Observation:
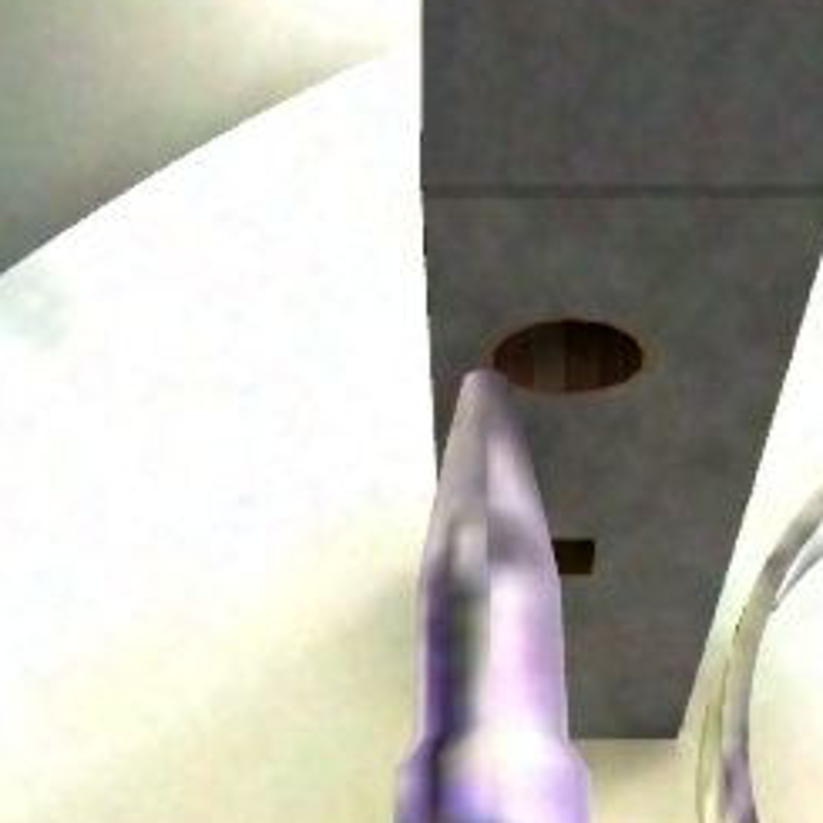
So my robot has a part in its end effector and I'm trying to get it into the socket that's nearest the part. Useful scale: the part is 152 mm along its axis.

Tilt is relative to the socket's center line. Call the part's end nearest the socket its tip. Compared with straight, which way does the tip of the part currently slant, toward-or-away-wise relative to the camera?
Toward the camera
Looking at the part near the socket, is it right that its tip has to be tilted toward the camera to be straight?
No
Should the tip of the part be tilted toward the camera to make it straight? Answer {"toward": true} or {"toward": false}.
{"toward": false}
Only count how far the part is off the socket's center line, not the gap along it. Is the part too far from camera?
No
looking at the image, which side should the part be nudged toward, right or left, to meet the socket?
right
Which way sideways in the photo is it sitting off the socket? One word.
left
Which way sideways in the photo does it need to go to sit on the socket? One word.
right
